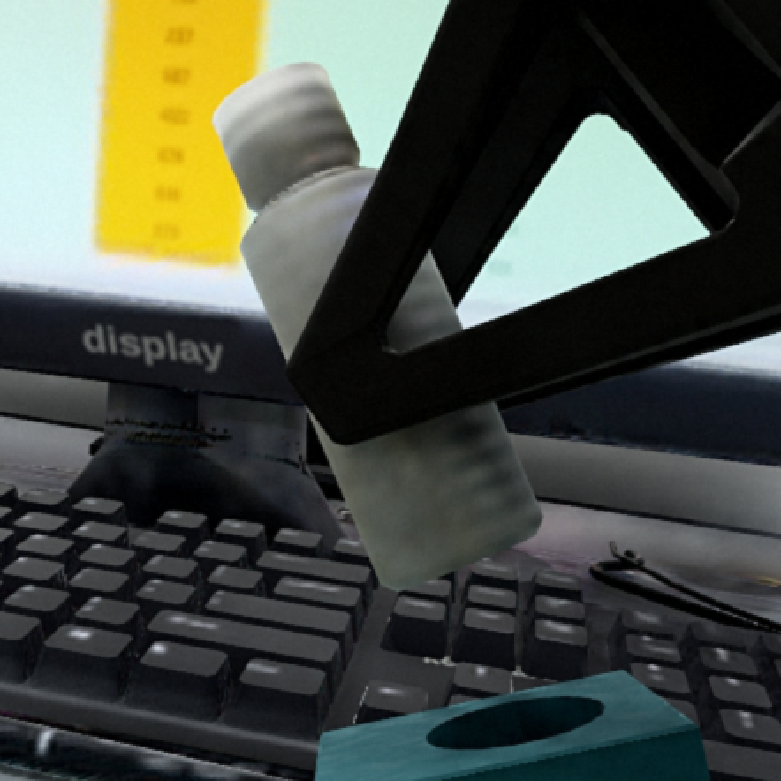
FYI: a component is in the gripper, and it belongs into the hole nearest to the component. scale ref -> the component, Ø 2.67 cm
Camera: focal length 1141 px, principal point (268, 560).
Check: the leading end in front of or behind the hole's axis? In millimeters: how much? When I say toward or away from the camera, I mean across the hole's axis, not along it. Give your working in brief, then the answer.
Leading end at (465, 563), hole at (513, 721)
Gap along the axis ≈ 25.7 mm
Pushed straight in, it lands at (500, 723)
Its miss has a component of 0.6 px away from the viewer
Scale that way ≈ 1.55 px/mm
Offset = 0.6 / 1.55 = 0.4 mm
=> Behind, 0.4 mm

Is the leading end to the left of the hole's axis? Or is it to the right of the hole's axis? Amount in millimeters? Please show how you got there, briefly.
Leading end at (465, 563), hole at (513, 721)
Gap along the axis ≈ 25.7 mm
Pushed straight in, it lands at (500, 723)
Its miss has a component of 13.0 px to the left
Scale that way ≈ 6.53 px/mm
Offset = 13.0 / 6.53 = 2.0 mm
=> Left, 2.0 mm

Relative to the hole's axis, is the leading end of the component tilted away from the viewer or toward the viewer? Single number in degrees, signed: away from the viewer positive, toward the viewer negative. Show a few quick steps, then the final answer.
If it were straight, the component would be seen about 84° from end-on
It's seen about 88° from end-on
Its back end leans 88 - 84 = 4° away from the viewer, so its leading end points toward the viewer
=> -4

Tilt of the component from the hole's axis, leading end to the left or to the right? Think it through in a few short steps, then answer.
Leading end at (465, 563)
50 mm back along its center line: (340, 267)
If it were straight, that would be at (395, 242)
The difference has a component of 59.5 px to the left
At about 6.57 px/mm, that's 59.5 / 6.57 = 9.1 mm
Its back end leans asin(9.1 / 50) = 10° that way, so its leading end points to the right
=> Right

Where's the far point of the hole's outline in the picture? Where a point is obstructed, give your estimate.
(509, 702)
